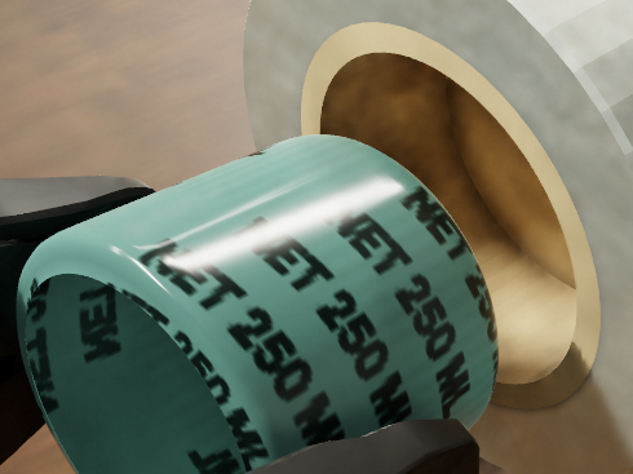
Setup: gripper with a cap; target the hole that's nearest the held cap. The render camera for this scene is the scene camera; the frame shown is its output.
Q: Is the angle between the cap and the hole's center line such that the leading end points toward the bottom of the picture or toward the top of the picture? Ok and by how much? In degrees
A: 1° down
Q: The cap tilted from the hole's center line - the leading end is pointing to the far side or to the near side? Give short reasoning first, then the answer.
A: If it were straight, the cap would be seen about 61° from end-on
It's seen about 54° from end-on
Its back end leans 61 - 54 = 7° to the near side, so its leading end points to the far side
So: far side
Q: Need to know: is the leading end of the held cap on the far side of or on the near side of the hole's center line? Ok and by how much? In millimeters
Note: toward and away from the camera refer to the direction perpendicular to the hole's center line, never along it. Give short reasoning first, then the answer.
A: Leading end at (383, 285), hole at (441, 225)
Gap along the axis ≈ 6.5 mm
Pushed straight in, it lands at (433, 254)
Its miss has a component of 21.7 px to the far side
Scale that way ≈ 5.48 px/mm
Offset = 21.7 / 5.48 = 4.0 mm
So: 4.0 mm to the far side
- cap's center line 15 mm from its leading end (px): (261, 356)
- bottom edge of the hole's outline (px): (538, 380)
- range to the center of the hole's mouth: 14.2 cm
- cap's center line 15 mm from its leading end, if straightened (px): (254, 364)
